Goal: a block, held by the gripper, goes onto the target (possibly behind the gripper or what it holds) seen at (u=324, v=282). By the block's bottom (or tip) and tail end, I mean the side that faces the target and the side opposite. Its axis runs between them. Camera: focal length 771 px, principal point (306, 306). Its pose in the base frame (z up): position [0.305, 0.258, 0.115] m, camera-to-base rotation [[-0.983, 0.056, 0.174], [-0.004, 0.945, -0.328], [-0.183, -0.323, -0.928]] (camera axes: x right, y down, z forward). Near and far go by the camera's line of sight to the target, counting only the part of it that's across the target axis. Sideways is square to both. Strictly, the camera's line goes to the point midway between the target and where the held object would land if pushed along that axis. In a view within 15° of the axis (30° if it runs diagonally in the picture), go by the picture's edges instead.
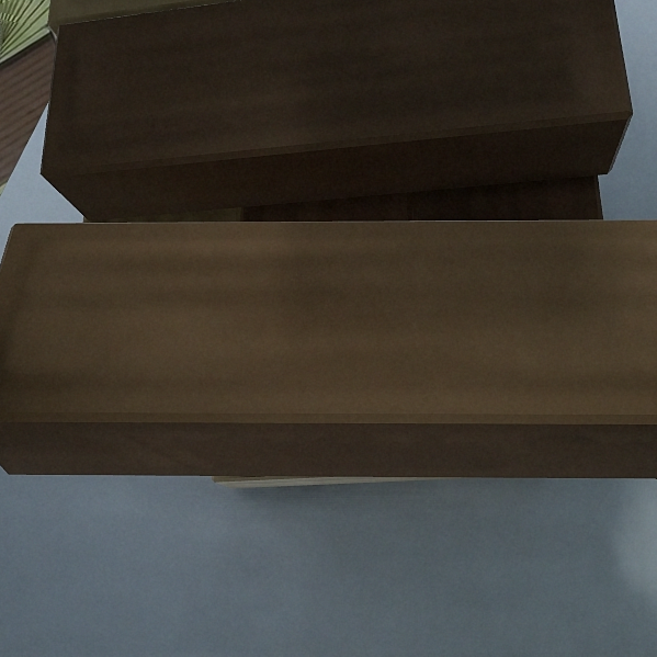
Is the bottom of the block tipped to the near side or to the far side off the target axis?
near side

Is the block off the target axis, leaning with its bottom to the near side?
yes

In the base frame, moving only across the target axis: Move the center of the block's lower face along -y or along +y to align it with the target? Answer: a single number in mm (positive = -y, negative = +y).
14.1

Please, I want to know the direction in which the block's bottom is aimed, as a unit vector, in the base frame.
[0.15, 0.26, -0.96]

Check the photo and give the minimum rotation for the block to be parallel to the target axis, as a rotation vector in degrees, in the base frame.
[-15, 8, 0]

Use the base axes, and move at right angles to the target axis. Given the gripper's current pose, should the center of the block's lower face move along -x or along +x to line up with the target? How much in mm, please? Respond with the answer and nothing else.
+x, 3.1 mm

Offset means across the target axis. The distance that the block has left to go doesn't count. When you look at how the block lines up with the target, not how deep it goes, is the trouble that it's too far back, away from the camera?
No

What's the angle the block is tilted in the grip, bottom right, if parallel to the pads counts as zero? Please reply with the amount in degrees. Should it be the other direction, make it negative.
0

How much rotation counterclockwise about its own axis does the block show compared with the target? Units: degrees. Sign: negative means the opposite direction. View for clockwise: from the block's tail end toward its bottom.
1

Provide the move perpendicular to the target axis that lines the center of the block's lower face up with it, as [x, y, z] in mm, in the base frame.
[3.1, -14.1, 0.0]
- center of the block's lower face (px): (341, 379)
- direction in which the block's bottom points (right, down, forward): [0.03, 0.56, 0.83]
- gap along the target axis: 7.9 mm
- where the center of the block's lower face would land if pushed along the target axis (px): (351, 395)
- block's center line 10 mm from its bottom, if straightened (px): (326, 353)
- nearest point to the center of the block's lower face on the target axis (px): (312, 257)
